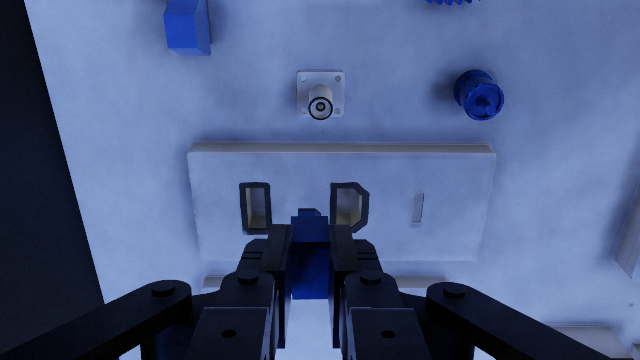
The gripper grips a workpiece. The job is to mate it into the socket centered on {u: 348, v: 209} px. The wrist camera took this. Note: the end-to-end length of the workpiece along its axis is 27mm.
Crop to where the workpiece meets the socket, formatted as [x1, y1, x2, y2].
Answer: [200, 130, 400, 330]
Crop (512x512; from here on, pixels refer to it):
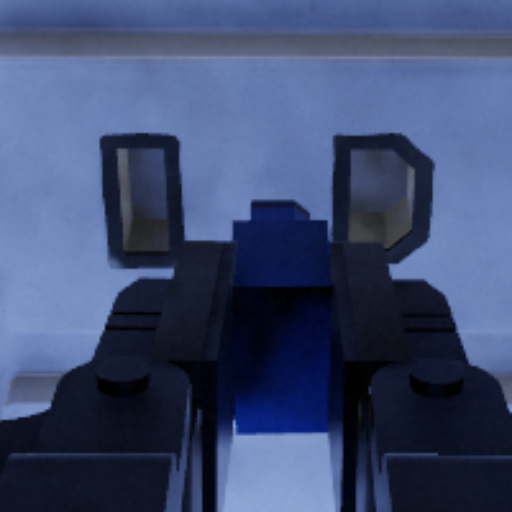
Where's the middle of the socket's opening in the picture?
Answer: (380, 202)
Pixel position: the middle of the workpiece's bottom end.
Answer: (281, 253)
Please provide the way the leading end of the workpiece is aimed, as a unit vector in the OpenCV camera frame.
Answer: [-0.02, -0.40, 0.92]
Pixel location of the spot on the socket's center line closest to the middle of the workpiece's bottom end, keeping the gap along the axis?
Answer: (387, 277)
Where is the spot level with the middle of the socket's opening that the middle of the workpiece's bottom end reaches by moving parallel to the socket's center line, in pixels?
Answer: (283, 179)
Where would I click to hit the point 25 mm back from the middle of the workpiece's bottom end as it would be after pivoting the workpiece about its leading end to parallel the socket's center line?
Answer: (277, 367)
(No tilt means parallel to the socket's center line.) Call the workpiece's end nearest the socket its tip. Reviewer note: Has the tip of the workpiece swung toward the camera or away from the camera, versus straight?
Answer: The tip has swung 4.6° away from the camera.
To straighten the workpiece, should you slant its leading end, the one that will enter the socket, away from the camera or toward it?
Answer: toward
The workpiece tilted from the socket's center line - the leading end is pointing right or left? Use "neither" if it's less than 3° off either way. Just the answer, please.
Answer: neither
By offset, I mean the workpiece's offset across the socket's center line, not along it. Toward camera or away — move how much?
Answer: 4.6 mm away from the camera.
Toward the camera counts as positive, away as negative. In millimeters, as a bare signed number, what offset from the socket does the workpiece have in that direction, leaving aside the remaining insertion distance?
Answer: 4.6
